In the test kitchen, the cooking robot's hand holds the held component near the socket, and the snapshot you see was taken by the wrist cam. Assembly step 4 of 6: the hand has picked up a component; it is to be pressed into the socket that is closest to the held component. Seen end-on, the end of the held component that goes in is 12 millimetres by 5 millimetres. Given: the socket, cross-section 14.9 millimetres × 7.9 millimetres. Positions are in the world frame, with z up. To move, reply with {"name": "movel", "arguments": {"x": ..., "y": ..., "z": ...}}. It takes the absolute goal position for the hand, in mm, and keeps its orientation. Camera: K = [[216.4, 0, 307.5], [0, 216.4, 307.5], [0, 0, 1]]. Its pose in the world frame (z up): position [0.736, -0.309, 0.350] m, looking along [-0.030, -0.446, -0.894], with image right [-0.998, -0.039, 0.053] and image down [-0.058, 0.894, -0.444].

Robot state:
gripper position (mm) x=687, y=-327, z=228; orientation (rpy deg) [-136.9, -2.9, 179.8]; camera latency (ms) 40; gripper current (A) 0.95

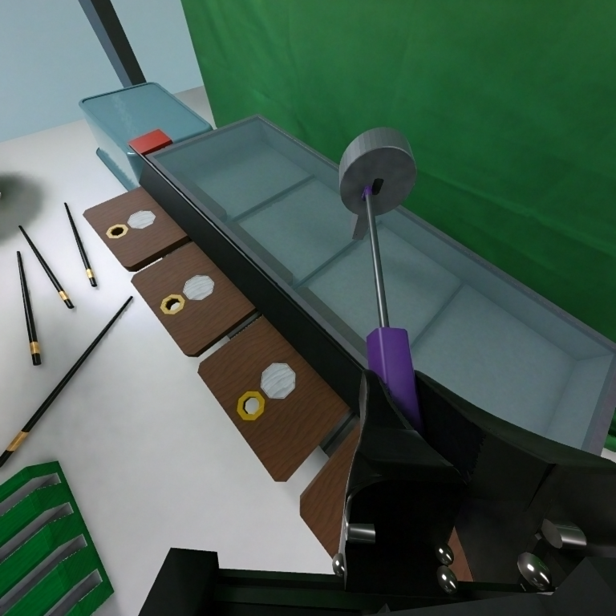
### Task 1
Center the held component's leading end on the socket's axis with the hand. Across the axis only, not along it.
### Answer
{"name": "movel", "arguments": {"x": 678, "y": -327, "z": 229}}
